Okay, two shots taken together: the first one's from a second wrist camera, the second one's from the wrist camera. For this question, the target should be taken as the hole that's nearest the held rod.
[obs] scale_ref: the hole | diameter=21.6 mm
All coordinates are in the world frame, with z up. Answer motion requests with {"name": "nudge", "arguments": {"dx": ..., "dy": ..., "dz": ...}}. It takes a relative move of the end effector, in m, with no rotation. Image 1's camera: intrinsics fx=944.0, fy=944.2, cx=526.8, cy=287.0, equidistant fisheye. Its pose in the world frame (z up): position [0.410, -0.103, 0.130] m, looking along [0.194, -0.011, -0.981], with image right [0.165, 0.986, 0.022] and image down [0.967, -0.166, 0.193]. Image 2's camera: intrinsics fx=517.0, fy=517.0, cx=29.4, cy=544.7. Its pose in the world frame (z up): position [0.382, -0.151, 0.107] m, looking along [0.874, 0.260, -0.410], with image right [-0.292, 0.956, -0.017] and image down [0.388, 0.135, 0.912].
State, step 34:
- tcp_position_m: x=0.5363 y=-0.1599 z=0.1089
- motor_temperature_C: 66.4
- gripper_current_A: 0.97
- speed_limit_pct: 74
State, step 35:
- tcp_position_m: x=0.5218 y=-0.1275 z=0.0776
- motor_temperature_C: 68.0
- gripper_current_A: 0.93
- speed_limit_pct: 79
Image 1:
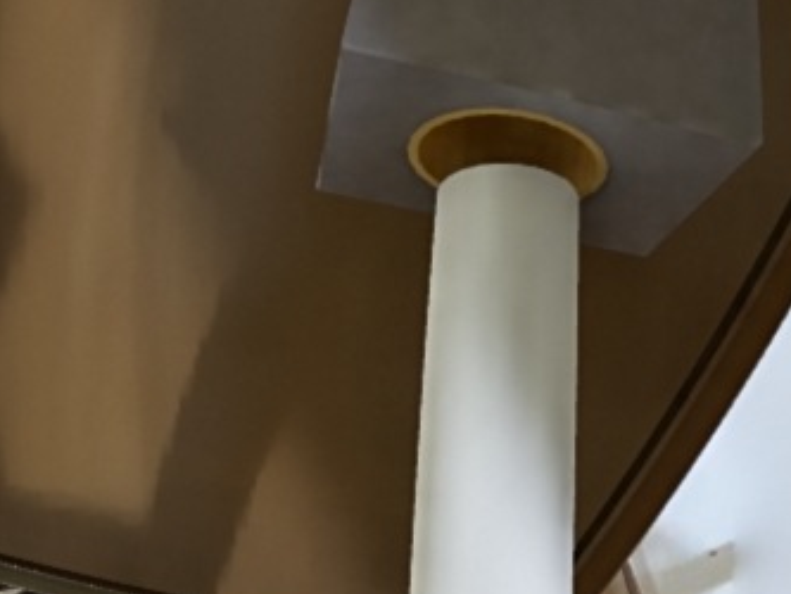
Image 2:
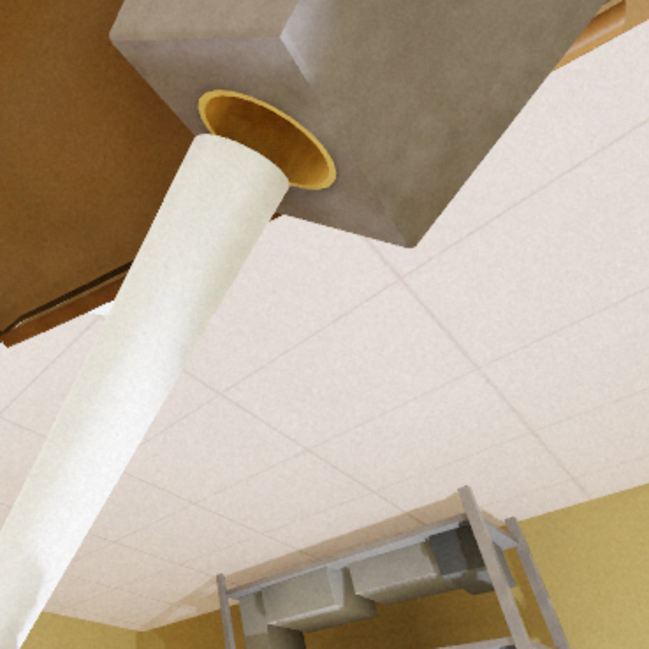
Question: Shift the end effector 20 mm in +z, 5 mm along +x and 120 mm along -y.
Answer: {"name": "nudge", "arguments": {"dx": 0.0050, "dy": -0.1200, "dz": 0.0200}}
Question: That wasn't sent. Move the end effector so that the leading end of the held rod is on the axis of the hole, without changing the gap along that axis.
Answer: {"name": "nudge", "arguments": {"dx": -0.0023, "dy": 0.0000, "dz": 0.0034}}
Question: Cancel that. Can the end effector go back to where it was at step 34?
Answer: {"name": "nudge", "arguments": {"dx": 0.0145, "dy": -0.0324, "dz": 0.0313}}
